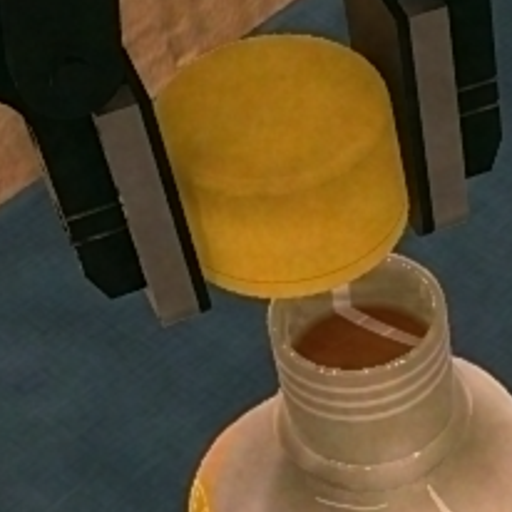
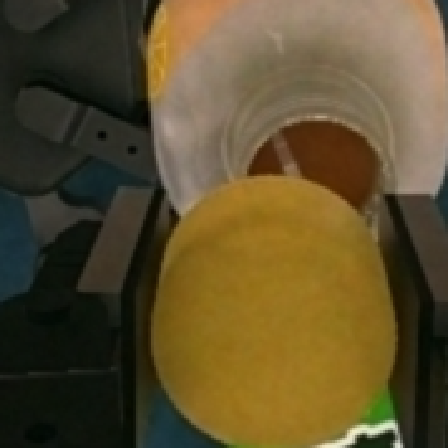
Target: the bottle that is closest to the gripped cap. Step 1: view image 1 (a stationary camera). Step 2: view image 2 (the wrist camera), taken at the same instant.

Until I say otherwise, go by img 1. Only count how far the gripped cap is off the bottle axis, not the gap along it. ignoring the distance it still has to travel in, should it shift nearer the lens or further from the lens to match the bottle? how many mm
further from the lens, 6 mm
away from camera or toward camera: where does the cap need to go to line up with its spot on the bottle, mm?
away from camera, 6 mm
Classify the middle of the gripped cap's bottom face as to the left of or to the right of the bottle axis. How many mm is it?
left, 6 mm
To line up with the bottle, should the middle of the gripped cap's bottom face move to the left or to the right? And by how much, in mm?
right, 6 mm
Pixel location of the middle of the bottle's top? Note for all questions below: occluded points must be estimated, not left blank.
[356, 311]
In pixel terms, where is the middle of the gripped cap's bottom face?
[293, 217]
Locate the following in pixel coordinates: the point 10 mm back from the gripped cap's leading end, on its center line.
[280, 159]
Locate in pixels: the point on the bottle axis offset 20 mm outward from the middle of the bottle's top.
[340, 209]
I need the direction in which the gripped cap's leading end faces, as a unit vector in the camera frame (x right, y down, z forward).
[0.03, 0.60, 0.80]
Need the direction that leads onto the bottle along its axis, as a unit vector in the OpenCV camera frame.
[-0.01, 0.58, 0.81]
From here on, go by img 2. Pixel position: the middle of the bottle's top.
[315, 188]
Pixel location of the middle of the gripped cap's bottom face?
[272, 281]
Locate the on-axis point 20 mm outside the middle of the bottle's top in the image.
[325, 239]
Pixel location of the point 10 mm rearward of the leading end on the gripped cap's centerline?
[272, 312]
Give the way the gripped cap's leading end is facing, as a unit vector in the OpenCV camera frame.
[0.04, -0.18, 0.98]
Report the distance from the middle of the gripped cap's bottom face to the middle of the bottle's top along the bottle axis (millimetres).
25 mm
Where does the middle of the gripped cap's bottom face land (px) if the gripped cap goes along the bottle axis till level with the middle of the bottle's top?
[267, 212]
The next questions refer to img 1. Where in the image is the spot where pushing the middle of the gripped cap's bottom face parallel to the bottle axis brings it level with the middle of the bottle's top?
[316, 347]
